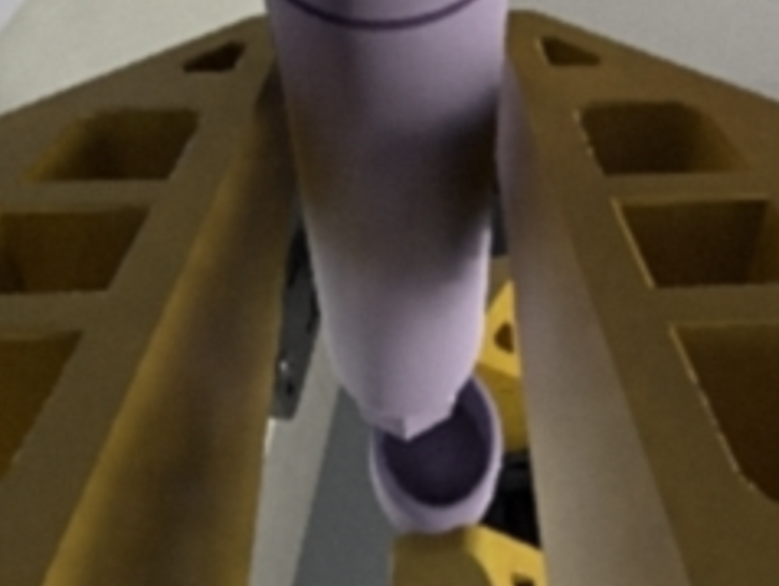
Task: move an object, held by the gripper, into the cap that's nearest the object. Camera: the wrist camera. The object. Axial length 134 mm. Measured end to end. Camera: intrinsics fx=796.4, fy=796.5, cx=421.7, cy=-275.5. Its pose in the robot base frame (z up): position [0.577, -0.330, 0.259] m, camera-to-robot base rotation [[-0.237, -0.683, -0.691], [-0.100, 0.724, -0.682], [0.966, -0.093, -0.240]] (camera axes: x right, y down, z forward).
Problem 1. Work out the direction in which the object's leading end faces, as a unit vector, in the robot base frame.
[-0.95, 0.25, -0.20]
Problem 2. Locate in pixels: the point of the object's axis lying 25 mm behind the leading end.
(402, 281)
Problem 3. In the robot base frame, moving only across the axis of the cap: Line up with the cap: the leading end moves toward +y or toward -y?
-y
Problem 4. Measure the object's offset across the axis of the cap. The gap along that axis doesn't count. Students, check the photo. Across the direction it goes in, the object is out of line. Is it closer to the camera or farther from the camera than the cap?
Closer
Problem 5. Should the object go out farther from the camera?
Yes
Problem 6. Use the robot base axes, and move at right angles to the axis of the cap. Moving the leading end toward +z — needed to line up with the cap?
yes
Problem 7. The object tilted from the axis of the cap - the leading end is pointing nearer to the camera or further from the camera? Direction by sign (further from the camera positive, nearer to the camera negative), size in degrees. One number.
+1
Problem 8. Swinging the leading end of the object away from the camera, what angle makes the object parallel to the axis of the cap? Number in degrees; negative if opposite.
-1
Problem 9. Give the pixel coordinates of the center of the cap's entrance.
(436, 431)
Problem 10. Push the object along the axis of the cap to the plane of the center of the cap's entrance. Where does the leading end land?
(400, 438)
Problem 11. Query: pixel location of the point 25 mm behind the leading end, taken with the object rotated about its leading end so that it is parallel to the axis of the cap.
(412, 280)
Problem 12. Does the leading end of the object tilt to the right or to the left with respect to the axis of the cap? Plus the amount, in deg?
3° right
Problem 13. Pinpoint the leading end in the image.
(406, 364)
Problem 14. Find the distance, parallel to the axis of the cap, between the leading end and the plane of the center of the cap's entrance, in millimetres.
27.9 mm
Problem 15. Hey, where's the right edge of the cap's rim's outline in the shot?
(492, 442)
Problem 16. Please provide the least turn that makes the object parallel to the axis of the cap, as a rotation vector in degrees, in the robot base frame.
[-1, -3, -1]
